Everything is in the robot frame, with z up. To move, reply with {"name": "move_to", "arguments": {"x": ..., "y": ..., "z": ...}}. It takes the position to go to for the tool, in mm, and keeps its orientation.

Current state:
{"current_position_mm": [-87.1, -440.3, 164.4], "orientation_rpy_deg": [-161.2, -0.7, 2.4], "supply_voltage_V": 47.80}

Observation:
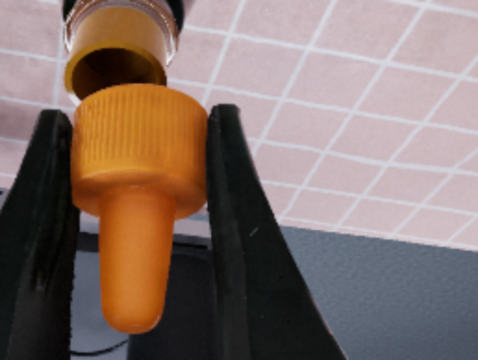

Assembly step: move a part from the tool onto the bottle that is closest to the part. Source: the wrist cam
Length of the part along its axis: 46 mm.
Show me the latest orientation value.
[-161.2, -0.7, 2.4]

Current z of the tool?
164.4 mm
